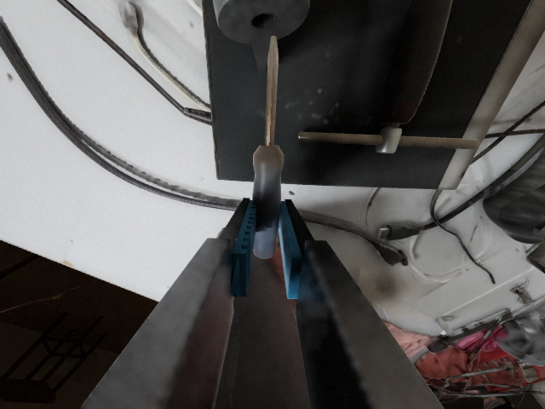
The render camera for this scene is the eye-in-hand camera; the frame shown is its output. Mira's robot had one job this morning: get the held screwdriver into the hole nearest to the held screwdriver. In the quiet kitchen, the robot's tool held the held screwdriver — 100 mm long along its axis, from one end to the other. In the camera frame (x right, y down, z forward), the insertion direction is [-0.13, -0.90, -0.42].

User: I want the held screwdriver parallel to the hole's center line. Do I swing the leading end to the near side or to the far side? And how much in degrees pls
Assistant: far side, 1°
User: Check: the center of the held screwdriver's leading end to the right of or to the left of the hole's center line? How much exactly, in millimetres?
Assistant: right, 3.1 mm
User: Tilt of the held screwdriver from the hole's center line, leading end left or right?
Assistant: right
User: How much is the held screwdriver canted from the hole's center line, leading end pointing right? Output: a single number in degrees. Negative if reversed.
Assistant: 10
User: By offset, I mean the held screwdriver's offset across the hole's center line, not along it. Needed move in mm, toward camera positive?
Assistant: 1.7 mm
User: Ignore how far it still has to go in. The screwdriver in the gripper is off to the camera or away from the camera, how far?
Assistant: Away from the camera, 1.7 mm.
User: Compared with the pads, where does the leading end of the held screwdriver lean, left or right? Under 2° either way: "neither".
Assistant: neither
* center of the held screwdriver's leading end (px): (273, 35)
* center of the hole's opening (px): (263, 21)
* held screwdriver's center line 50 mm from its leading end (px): (268, 175)
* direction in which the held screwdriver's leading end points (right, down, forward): [0.05, -0.89, -0.45]
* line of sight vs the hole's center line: 66°
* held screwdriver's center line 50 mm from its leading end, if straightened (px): (286, 175)
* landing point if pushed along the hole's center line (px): (272, 22)
